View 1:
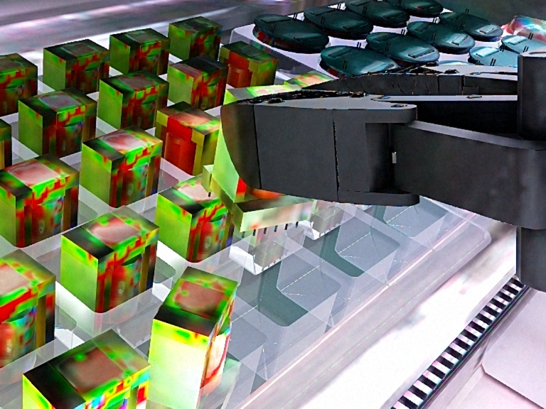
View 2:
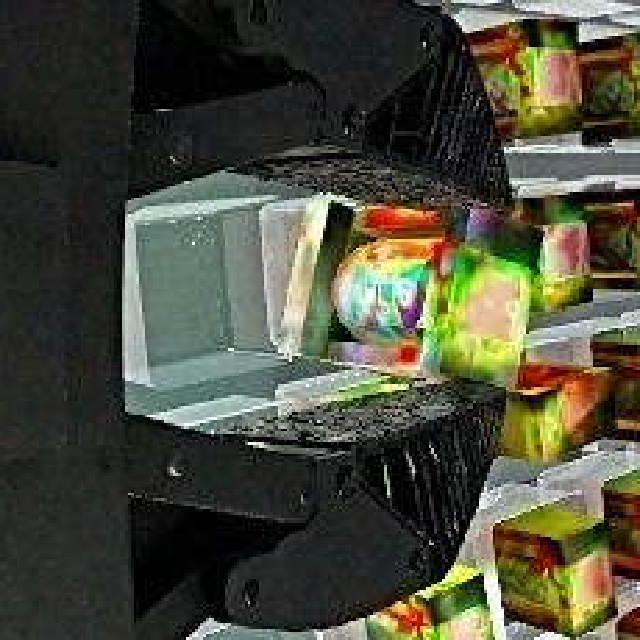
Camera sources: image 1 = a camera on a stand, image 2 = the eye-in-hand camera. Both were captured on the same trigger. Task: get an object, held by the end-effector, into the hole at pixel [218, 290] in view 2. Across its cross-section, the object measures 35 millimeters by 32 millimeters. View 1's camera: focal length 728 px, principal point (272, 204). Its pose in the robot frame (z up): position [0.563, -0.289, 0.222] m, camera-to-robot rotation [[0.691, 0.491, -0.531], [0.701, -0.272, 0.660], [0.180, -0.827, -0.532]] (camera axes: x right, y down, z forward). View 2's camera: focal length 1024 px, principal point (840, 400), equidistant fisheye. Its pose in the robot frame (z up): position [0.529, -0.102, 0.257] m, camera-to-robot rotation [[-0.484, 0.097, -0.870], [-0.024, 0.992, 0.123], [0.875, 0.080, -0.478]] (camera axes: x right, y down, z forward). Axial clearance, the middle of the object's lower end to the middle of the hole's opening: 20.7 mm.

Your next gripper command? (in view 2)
Roll the object 20 deg anticlockwise, as seen from its rear end. Move the object 2.21 cm toward the viewer. Then guide it straight in.
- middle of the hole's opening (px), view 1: (277, 280)
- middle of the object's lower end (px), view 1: (251, 211)
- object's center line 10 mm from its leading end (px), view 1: (255, 191)
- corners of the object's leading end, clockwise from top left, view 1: (207, 195), (260, 188), (297, 228), (242, 238)
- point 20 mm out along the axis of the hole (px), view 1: (286, 241)
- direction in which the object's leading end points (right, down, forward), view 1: [-0.18, 0.83, 0.53]
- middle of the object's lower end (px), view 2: (343, 294)
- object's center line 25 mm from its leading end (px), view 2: (408, 295)
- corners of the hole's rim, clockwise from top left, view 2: (133, 208), (285, 194), (299, 363), (151, 395)
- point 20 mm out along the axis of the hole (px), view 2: (258, 290)
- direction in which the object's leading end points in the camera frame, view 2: [-0.88, -0.08, 0.48]
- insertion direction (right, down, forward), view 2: [-0.87, -0.08, 0.48]
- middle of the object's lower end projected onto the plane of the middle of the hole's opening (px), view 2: (298, 293)
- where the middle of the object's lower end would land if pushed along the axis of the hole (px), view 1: (243, 251)
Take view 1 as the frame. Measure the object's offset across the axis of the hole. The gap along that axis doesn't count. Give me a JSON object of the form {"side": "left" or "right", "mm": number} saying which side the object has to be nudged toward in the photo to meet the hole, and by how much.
{"side": "right", "mm": 16.2}
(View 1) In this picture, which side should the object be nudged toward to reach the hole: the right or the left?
It should be nudged toward the right.
